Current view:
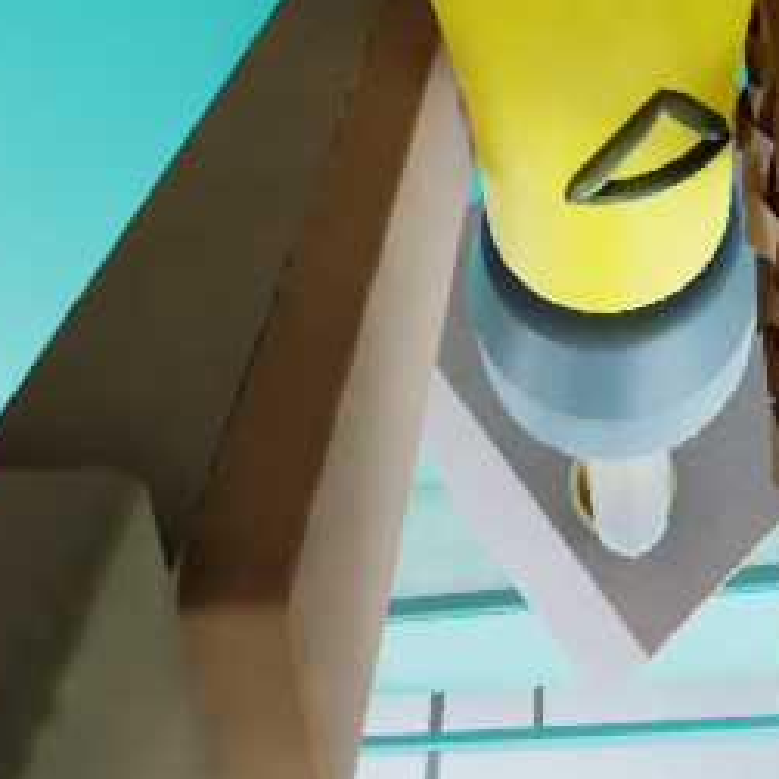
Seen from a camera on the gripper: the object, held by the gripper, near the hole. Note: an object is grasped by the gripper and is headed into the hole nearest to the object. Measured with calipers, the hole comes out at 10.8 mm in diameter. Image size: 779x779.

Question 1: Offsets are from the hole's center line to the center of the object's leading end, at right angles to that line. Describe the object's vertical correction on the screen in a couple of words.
Move it up
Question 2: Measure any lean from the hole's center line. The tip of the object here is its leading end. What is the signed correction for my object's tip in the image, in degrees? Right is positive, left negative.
-10.0°
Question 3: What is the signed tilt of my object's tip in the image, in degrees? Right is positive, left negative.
10.0°
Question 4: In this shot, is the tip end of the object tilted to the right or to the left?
It's tilted to the right.
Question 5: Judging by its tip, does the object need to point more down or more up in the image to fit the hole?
up
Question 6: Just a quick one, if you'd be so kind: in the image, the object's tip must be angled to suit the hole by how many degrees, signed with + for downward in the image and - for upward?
-4.4°
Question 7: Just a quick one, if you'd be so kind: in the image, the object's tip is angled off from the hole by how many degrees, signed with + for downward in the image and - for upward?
+4.4°
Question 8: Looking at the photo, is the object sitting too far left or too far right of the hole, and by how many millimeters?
Too far right, 1.4 mm
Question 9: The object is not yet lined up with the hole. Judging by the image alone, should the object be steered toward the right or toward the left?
Toward the left
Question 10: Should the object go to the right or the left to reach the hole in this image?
The left
